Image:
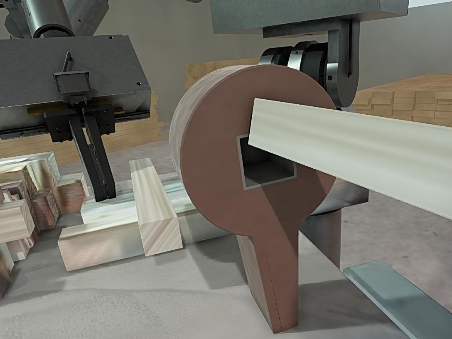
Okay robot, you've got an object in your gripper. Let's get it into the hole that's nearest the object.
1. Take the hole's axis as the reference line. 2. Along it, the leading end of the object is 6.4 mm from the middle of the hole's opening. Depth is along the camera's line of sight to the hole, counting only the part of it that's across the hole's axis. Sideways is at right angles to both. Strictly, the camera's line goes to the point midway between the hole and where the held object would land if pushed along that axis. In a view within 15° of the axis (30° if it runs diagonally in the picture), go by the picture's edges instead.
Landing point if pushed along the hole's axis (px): (265, 121)
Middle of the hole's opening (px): (268, 157)
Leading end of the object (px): (271, 123)
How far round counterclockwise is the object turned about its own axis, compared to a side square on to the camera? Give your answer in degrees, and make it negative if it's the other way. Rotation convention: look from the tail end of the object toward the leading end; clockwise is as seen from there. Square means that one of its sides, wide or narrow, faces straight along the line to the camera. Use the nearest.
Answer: 6
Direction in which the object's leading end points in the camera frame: [-0.50, -0.31, 0.80]
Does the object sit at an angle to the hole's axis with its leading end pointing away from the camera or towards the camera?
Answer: Towards
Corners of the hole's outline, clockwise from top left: (239, 138), (290, 128), (294, 175), (246, 187)
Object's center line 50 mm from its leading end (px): (379, 150)
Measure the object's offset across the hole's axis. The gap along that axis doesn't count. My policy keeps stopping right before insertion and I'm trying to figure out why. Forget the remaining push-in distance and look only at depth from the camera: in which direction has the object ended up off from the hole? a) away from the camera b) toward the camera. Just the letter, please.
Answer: b
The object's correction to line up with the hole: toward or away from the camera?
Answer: Away
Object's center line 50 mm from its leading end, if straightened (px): (348, 151)
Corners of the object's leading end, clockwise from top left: (254, 97), (294, 103), (286, 146), (247, 144)
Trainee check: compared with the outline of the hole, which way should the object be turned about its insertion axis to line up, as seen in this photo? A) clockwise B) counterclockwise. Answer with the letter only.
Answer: B
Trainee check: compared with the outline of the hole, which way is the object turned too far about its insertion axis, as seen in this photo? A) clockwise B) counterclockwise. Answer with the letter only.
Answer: A
